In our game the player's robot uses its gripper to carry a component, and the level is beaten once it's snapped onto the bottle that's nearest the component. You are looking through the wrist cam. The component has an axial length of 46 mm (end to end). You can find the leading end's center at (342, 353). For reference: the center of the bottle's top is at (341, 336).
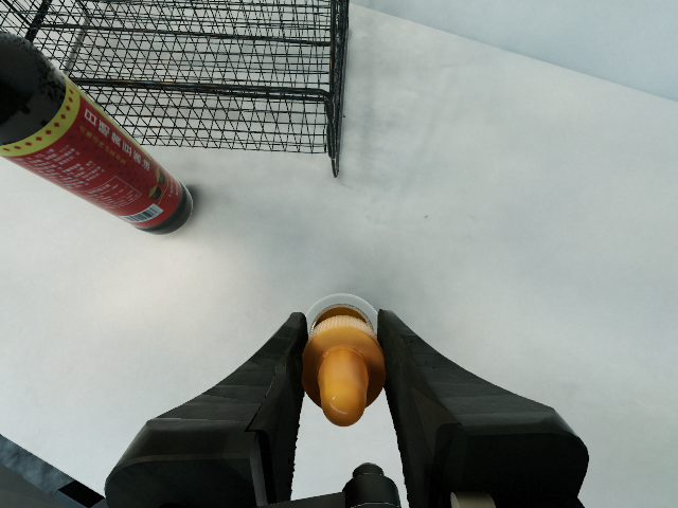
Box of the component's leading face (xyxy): [304, 315, 381, 392]
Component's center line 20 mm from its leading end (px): (343, 371)
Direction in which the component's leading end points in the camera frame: [0.01, 0.04, 1.00]
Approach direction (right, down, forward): [0.01, 0.27, 0.96]
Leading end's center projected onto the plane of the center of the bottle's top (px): (342, 352)
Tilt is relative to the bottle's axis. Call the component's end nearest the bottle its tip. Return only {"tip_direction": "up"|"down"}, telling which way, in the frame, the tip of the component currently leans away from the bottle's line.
{"tip_direction": "up"}
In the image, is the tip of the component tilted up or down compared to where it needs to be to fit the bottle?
up
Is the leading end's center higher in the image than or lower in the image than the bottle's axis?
Lower
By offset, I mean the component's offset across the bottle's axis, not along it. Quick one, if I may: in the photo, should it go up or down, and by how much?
Up, 7 mm
